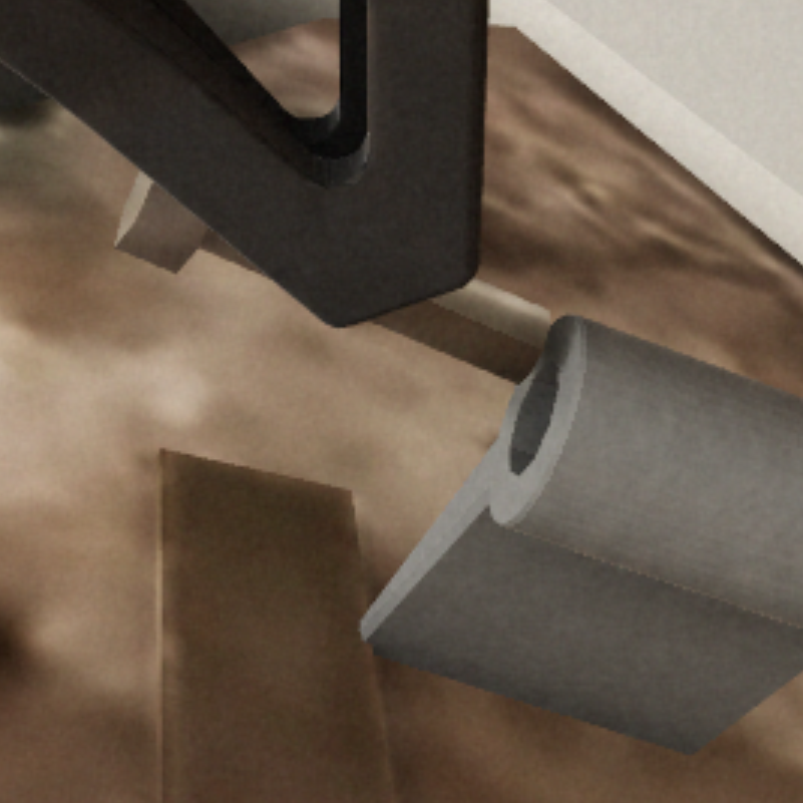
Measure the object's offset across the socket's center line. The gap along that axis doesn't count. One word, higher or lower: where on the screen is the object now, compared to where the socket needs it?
higher

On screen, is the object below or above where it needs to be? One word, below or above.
above

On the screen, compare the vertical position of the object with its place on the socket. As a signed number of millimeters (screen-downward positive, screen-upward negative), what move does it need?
+6.2 mm

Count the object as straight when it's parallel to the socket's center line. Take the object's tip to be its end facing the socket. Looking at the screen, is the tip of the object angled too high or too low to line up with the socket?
Too low

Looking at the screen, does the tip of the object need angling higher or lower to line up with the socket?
Higher

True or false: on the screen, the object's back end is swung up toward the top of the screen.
True
